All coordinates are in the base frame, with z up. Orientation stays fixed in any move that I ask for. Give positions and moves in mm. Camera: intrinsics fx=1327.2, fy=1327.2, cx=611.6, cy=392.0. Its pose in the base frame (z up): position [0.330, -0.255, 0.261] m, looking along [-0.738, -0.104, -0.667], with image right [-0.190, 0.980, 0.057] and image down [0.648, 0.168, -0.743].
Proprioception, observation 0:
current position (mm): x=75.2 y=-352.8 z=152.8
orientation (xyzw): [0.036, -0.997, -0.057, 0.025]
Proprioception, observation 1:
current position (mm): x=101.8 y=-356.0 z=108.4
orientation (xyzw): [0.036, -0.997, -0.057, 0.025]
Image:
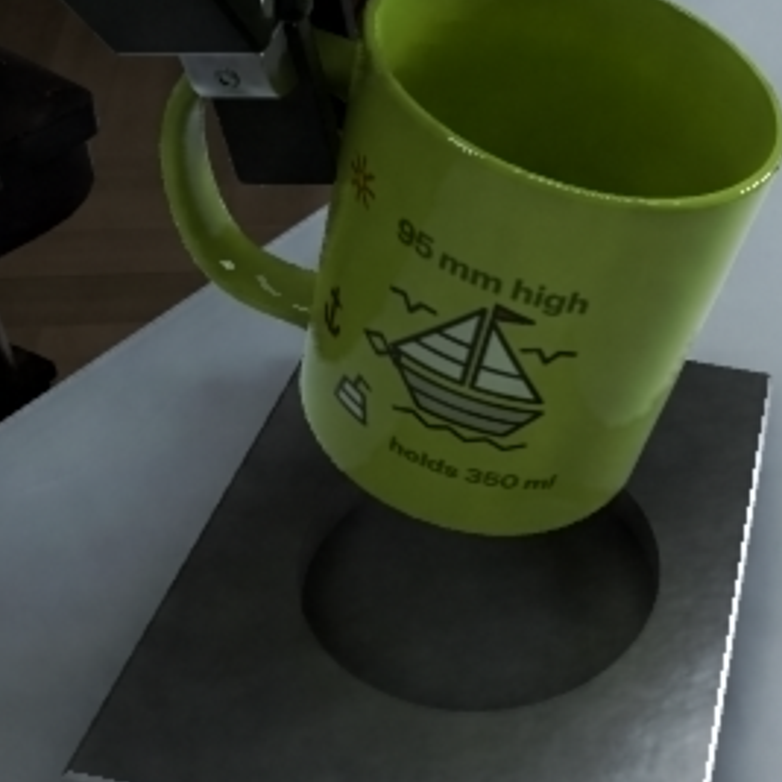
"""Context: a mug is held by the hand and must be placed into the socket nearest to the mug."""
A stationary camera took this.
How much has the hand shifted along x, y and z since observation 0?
x=26.6 y=-3.2 z=-44.4

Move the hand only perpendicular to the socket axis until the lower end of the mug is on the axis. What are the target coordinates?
x=130.0 y=-347.2 z=108.4
